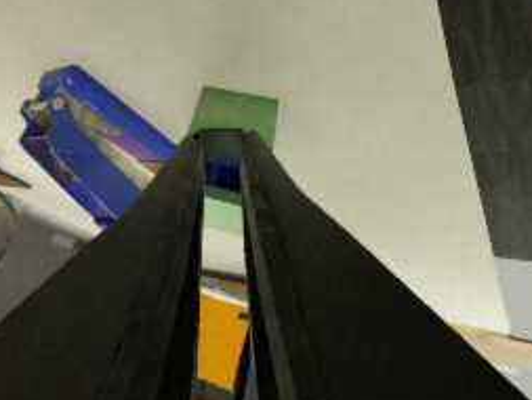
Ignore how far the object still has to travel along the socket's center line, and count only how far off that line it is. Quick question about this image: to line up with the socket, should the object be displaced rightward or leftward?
It should be displaced rightward.
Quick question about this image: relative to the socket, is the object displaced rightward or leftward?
It's displaced leftward.
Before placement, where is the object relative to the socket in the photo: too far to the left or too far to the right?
It's too far to the left.
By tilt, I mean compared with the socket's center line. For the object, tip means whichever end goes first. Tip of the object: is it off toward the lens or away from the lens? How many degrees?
Away from the lens, 8°
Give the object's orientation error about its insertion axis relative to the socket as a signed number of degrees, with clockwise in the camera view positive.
-13°
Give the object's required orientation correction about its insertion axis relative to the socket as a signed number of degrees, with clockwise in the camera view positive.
13°
